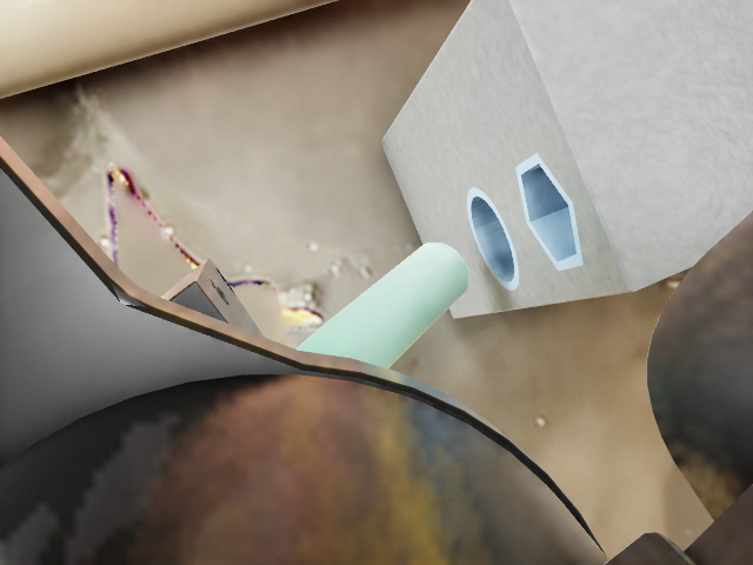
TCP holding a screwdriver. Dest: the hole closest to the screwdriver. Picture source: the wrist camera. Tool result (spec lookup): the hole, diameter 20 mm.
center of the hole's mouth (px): (491, 239)
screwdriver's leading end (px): (454, 259)
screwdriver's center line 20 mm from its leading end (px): (392, 313)
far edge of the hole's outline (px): (479, 244)
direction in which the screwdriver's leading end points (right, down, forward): [0.70, -0.59, 0.40]
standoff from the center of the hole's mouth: 8.0 mm
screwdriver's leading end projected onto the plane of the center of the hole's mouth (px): (486, 246)

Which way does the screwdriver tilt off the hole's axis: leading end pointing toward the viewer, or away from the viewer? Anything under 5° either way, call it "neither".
away

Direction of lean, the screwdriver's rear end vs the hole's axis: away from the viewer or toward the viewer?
toward

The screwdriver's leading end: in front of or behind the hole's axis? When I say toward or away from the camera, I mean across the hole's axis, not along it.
behind

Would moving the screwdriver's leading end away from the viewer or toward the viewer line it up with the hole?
toward

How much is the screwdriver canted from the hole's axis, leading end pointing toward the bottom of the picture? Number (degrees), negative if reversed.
-17

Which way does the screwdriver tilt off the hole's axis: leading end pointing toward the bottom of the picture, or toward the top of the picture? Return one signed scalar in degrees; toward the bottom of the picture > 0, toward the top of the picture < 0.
-17
